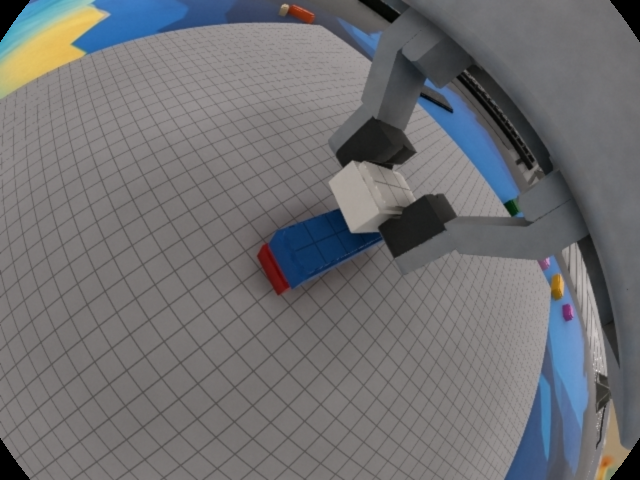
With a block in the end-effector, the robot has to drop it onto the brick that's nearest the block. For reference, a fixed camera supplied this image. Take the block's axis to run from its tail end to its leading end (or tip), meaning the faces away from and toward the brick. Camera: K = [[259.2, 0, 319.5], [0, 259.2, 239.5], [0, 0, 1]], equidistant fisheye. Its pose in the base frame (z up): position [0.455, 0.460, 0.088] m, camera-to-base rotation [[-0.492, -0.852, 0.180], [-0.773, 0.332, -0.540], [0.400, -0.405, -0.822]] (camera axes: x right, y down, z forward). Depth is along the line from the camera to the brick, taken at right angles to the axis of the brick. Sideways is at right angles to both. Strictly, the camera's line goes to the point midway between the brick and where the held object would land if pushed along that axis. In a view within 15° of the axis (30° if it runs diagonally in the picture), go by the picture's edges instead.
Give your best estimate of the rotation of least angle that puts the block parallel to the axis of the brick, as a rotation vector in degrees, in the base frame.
[-16, 2, 0]

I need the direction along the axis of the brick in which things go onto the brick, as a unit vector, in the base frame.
[0.00, 0.00, -1.00]

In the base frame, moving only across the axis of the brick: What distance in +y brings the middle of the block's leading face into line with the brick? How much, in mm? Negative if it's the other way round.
+0.5

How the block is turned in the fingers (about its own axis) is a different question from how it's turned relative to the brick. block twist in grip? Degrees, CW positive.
+7.5°

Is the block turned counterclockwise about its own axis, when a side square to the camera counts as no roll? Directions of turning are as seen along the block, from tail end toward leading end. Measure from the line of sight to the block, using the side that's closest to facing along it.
no

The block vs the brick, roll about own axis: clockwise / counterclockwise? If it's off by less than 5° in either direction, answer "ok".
clockwise

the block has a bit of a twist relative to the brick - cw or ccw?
cw

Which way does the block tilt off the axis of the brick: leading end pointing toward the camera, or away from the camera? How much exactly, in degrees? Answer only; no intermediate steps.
toward, 15.5°

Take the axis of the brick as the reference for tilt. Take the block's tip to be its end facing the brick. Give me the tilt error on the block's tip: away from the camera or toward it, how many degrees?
Toward the camera, 15.5°

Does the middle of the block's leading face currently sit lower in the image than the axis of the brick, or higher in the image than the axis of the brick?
higher

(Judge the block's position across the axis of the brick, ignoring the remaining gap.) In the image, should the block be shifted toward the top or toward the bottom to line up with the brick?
Toward the bottom

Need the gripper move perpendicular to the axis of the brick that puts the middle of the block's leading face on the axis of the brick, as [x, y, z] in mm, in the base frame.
[-1.9, 0.5, 0.0]

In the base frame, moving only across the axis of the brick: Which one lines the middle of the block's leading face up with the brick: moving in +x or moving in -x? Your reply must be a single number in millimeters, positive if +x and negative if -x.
-1.9
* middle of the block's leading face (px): [365, 208]
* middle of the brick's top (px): [355, 225]
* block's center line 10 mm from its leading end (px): [390, 189]
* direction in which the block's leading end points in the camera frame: [-0.62, 0.46, 0.64]
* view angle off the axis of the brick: 42.5°
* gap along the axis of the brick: 7.4 mm
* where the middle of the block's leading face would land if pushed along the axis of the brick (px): [352, 220]
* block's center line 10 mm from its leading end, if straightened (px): [385, 189]
